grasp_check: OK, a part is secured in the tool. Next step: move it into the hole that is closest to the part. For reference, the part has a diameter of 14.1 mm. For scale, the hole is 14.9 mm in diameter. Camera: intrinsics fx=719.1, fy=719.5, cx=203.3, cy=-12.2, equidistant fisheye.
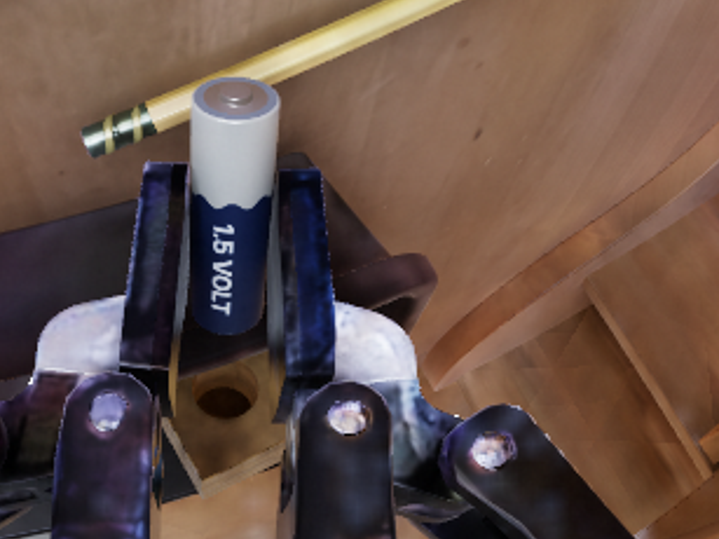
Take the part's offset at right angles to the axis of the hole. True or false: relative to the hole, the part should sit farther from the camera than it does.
False
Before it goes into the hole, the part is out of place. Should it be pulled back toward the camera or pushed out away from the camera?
Pulled back
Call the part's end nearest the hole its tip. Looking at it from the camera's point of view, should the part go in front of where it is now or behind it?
front
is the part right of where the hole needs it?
no
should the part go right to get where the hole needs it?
yes
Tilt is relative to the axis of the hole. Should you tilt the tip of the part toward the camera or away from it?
away
